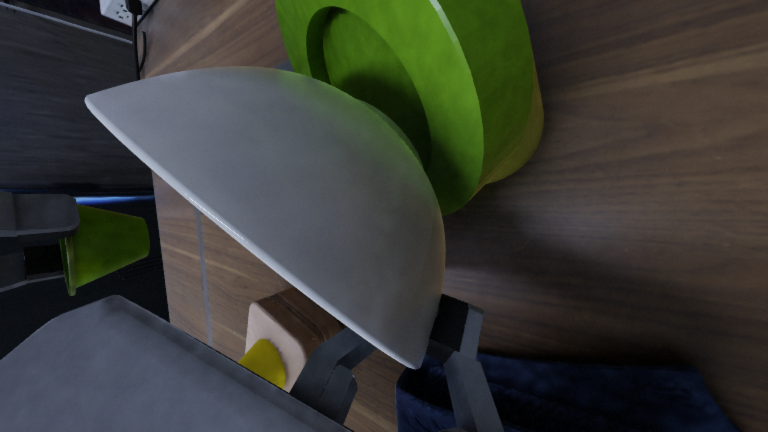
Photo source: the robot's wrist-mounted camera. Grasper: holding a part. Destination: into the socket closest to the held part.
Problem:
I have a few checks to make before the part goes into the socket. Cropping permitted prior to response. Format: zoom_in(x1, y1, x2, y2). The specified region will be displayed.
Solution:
zoom_in(190, 0, 520, 330)
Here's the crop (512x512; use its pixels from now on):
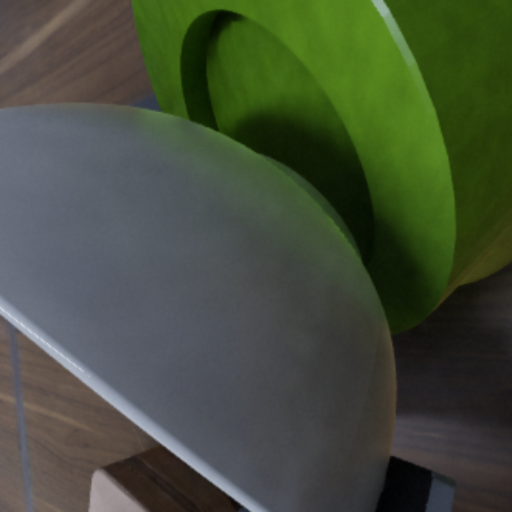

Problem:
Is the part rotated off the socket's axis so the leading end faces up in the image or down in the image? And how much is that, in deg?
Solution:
8 degrees up

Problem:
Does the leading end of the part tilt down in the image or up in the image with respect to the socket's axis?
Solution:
Up

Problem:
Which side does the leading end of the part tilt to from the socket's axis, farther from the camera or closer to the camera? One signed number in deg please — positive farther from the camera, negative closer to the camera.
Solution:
3

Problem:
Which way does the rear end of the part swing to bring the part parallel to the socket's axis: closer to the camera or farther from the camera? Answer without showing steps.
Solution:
Farther

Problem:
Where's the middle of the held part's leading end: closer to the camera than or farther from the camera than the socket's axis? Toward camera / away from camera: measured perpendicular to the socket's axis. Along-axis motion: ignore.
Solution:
Farther

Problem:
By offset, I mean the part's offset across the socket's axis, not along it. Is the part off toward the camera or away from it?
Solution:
away

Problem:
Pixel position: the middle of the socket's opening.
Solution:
(270, 176)

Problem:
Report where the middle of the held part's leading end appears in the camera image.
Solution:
(288, 234)

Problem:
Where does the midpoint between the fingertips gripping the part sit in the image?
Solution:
(378, 455)

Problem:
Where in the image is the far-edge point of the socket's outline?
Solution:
(234, 211)

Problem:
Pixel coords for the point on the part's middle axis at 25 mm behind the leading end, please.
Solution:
(237, 288)

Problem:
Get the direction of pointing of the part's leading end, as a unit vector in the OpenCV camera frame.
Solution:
[0.61, -0.73, 0.30]

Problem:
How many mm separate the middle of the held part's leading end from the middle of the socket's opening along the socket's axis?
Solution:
4.6 mm

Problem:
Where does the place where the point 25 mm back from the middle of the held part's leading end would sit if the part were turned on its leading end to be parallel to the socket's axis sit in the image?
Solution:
(228, 280)

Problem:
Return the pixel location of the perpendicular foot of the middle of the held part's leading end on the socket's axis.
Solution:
(258, 184)

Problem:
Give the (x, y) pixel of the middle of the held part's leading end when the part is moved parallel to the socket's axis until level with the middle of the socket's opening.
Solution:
(298, 226)

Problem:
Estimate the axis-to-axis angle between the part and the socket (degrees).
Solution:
8
